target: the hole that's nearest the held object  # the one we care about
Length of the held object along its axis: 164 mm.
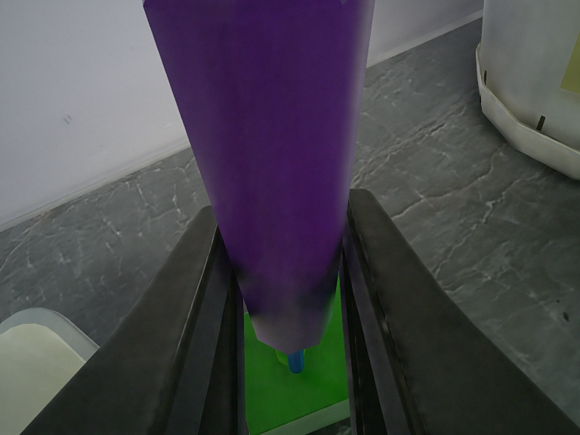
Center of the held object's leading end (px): [296, 367]
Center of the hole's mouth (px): [290, 349]
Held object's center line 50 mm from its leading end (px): [290, 309]
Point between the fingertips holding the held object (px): [284, 227]
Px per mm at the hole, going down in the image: 2.9
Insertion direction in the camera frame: [0.28, 0.54, 0.80]
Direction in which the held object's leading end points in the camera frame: [0.04, 0.60, 0.80]
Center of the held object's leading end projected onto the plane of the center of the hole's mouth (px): [297, 368]
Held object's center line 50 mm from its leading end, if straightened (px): [239, 323]
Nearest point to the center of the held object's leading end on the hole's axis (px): [289, 348]
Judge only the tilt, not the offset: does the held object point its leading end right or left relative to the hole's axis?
Left
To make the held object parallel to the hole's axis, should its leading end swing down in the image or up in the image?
Up
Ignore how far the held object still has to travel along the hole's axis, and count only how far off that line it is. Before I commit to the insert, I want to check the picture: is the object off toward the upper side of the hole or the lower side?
It's off toward the lower side in the picture.
